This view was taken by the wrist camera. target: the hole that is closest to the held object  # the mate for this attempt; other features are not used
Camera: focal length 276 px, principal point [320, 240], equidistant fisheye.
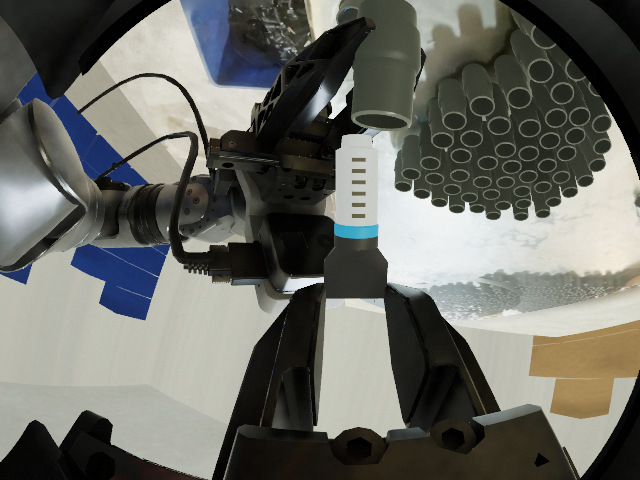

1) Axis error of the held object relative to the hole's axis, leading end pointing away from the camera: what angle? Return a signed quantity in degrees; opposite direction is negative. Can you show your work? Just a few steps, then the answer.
If it were straight, the held object would be seen about 77° from end-on
It's seen about 81° from end-on
Its back end leans 81 - 77 = 4° further from the camera, so its leading end points nearer to the camera
Answer: -4
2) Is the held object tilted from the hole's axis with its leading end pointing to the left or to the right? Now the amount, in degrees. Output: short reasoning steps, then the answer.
Leading end at [356, 136]
50 mm back along its center line: [355, 276]
If it were straight, that would be at [341, 279]
The difference has a component of 13.7 px to the right
At about 2.77 px/mm, that's 13.7 / 2.77 = 4.9 mm
Its back end leans asin(4.9 / 50) = 6° that way, so its leading end points to the left
Answer: 6° left
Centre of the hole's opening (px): [381, 123]
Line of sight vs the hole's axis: 73°
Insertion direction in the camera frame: [0.10, -0.98, -0.15]
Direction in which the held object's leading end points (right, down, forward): [-0.01, -0.98, -0.22]
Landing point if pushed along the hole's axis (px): [358, 120]
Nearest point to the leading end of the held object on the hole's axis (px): [379, 138]
